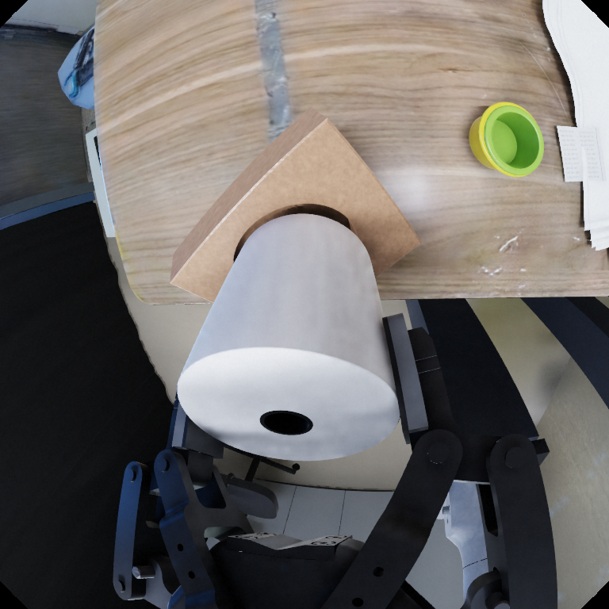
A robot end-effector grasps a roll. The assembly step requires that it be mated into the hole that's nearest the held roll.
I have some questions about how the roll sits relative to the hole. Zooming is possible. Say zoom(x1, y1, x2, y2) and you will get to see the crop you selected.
zoom(120, 130, 500, 510)
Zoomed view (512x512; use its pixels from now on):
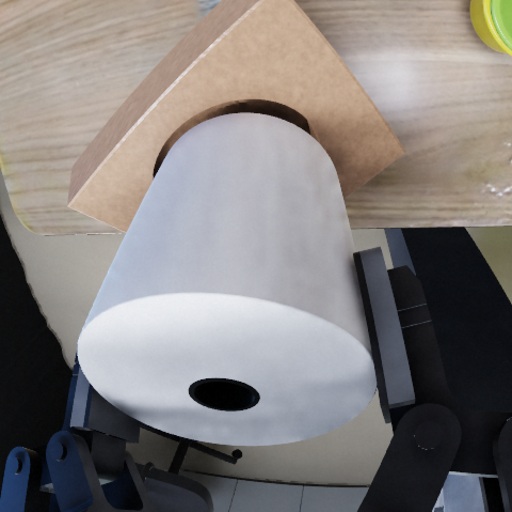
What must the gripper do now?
Tilt the roll's back end 14.5° right and 15.8° to the far side, pivoting on its leading end. Then push it straight in.
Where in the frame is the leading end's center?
(248, 198)
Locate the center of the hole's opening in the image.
(240, 175)
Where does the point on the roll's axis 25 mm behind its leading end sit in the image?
(242, 240)
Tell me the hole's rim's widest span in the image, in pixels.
173 px
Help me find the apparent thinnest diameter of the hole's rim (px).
129 px
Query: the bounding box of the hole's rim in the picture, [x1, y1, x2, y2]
[152, 99, 321, 234]
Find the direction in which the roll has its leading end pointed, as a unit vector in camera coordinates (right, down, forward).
[0.07, -0.62, 0.78]
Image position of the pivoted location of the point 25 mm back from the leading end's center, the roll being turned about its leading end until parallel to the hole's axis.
(266, 249)
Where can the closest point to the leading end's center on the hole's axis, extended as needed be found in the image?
(248, 198)
